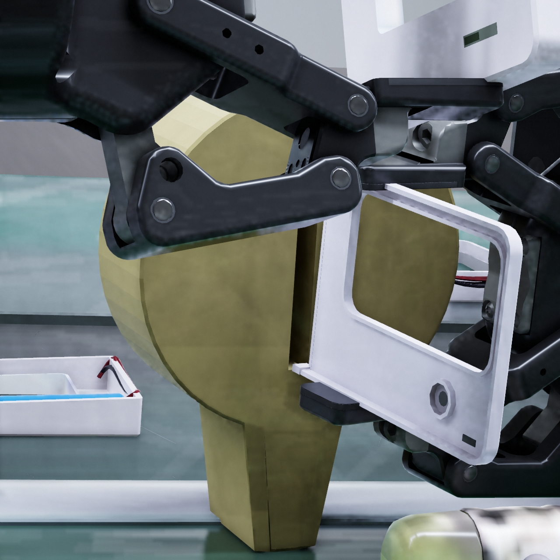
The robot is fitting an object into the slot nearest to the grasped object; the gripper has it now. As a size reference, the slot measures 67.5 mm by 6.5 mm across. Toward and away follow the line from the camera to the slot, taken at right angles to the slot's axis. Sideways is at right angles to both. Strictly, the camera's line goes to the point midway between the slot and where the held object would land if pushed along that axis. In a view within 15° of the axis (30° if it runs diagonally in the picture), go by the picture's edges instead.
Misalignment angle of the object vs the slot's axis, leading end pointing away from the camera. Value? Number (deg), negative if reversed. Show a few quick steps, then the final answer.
If it were straight, the object would be seen about 28° from end-on
It's seen about 35° from end-on
Its rear end leans 35 - 28 = 7° further from the camera, so its leading end points nearer to the camera
So: -7

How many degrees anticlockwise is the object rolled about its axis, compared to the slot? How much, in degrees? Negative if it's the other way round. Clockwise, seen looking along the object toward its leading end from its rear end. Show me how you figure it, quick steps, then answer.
Across its leading end, its midline runs from [298, 370] to [320, 157]
Matched to the slot, that would run from [301, 370] to [318, 157]
So it's rolled about 1° clockwise
So: -1

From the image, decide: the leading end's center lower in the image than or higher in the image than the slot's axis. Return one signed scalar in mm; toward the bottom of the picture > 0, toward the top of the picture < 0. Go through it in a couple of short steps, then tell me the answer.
Leading end at [309, 265], slot at [305, 262]
Gap along the axis ≈ 3.1 mm
Pushed straight in, it lands at [305, 262]
Its miss has a component of 0.1 px toward the bottom of the picture
Scale that way ≈ 3.28 px/mm
Offset = 0.1 / 3.28 = 0.0 mm
So: 0.0

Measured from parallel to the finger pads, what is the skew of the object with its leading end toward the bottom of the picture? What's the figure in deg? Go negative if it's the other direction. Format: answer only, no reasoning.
0
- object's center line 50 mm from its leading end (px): [402, 306]
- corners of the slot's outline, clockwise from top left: [302, 153], [322, 153], [307, 368], [288, 369]
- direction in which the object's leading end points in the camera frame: [-0.52, -0.24, 0.82]
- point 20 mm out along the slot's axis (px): [333, 277]
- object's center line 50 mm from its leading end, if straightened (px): [383, 303]
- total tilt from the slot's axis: 7°
